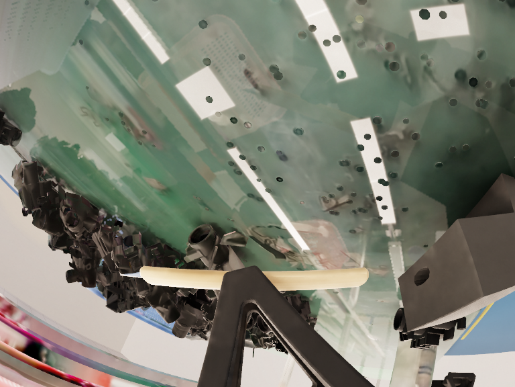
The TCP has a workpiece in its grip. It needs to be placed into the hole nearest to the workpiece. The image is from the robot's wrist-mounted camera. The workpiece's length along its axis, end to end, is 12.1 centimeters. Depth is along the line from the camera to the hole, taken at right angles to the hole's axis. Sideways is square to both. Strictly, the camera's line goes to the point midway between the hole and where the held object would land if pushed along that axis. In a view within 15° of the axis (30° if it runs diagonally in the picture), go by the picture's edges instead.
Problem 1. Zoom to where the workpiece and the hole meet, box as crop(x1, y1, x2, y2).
crop(230, 157, 460, 387)
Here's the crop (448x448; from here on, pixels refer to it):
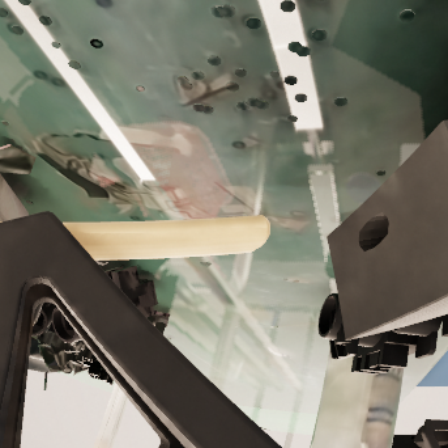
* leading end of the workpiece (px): (262, 233)
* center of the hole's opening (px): (373, 232)
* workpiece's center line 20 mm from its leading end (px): (180, 239)
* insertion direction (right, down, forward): [1.00, -0.03, -0.05]
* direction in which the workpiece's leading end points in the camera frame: [1.00, -0.02, -0.06]
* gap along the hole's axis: 29.5 mm
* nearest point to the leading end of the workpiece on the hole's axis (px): (266, 247)
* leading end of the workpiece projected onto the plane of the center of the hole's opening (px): (367, 220)

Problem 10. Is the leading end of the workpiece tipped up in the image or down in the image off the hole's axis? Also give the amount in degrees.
1 degree down

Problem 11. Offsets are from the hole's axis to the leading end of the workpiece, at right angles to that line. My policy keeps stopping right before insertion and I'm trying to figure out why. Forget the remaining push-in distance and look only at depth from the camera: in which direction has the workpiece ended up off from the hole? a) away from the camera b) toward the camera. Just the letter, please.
a

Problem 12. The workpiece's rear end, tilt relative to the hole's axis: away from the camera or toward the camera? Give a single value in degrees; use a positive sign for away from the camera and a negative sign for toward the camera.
0
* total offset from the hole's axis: 4.1 mm
